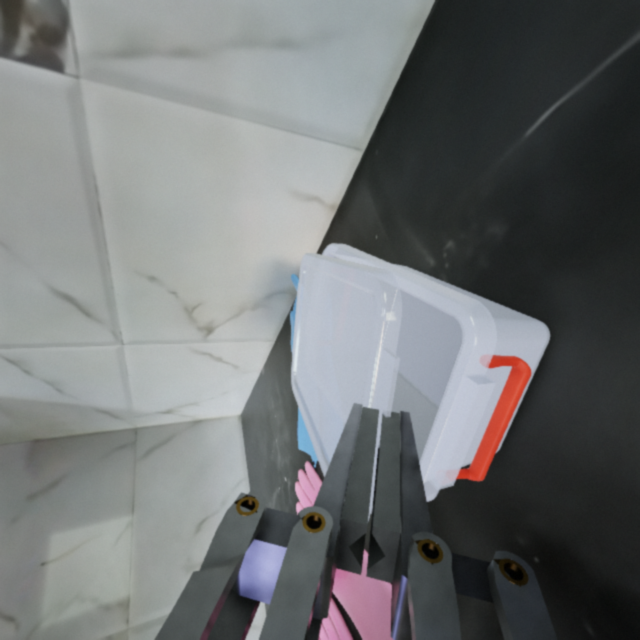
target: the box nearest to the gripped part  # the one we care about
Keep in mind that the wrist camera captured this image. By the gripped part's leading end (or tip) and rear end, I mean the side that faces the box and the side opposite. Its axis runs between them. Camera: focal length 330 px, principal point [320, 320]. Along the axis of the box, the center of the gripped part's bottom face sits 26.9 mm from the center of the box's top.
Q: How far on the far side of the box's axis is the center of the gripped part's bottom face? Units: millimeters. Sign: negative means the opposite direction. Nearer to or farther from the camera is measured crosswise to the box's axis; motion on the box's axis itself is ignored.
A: -0.9

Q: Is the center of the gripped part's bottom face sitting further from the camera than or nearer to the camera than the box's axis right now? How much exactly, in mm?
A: nearer, 0.9 mm

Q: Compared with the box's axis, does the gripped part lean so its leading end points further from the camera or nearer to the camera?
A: nearer

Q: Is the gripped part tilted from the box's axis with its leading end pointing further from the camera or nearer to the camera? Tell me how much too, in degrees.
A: nearer, 10°

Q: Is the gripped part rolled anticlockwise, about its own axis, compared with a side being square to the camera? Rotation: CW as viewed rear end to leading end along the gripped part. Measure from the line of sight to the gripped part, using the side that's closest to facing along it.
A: no

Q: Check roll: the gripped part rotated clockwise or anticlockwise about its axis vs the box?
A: anticlockwise
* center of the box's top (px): [357, 349]
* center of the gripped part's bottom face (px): [328, 353]
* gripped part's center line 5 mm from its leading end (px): [322, 353]
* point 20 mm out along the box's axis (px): [336, 350]
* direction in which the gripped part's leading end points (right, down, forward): [0.97, 0.04, 0.26]
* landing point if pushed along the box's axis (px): [358, 352]
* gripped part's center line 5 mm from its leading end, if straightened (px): [322, 354]
